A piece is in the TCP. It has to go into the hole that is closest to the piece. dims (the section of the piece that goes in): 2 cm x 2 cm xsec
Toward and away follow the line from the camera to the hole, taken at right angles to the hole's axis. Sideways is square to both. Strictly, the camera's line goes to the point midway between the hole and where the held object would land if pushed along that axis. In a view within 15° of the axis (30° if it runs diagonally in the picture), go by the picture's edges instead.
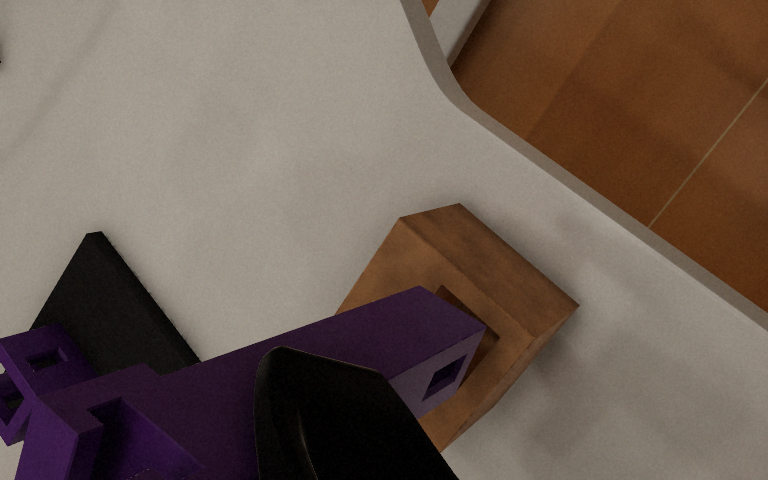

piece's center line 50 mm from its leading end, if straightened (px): (326, 403)
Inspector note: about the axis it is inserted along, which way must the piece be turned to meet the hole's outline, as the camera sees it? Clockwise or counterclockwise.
clockwise
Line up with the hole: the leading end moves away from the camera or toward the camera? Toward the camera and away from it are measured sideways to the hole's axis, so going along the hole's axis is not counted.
away
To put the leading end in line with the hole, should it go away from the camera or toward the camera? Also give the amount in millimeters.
away, 7.3 mm
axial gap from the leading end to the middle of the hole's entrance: 16.8 mm
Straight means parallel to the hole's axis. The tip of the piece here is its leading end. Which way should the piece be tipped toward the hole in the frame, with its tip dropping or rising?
rising
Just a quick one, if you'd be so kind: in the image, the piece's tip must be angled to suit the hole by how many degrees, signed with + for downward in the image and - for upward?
-2°
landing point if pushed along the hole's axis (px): (467, 322)
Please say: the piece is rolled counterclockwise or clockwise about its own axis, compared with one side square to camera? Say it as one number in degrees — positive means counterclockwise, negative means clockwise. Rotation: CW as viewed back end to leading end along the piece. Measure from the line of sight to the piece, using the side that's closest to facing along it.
35
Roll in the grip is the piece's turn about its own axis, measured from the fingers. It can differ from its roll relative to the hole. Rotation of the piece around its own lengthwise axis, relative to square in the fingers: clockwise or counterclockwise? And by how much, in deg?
counterclockwise, 14°
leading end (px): (440, 337)
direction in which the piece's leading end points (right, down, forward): [0.51, -0.11, 0.85]
